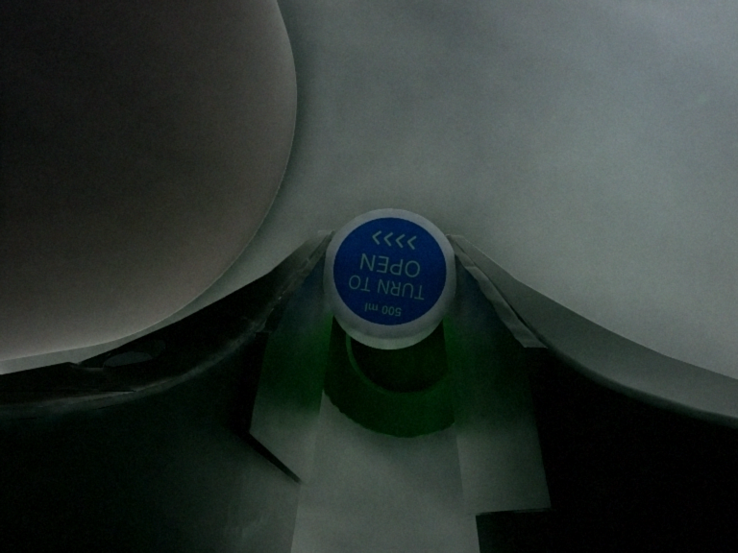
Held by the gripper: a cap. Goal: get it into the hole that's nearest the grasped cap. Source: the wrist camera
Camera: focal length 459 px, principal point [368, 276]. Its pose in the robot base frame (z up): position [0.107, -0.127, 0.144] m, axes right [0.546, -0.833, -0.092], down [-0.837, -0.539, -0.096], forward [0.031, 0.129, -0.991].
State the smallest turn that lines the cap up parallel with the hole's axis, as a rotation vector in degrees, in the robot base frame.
[3, -11, 0]
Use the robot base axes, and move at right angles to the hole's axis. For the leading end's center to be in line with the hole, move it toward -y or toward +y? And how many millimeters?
-y, 10 mm
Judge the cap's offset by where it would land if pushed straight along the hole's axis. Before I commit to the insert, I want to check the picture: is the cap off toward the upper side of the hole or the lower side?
It's off toward the upper side in the picture.
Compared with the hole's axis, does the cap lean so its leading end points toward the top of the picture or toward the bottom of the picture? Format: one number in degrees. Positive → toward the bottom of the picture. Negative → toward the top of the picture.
10.8
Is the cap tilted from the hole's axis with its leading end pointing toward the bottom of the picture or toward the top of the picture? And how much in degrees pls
Down, 10.8°
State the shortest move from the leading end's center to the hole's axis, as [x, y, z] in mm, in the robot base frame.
[-9.1, -9.9, 0.0]
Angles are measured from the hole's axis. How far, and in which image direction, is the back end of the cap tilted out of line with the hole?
3.6° to the right
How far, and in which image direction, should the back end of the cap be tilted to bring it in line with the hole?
3.6° to the left
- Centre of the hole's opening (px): [403, 339]
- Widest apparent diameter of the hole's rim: 117 px
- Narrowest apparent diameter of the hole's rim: 115 px
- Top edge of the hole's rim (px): [402, 281]
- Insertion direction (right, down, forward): [0.09, 0.10, 0.99]
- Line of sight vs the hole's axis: 2.5°
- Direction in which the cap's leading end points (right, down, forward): [0.03, 0.28, 0.96]
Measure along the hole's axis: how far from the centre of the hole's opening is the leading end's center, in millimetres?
Can't tell exactly from nearly end-on: probably 5 to 19 mm. A look from the side would settle it.
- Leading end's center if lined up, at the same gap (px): [402, 341]
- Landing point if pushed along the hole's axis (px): [391, 292]
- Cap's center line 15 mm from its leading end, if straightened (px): [385, 284]
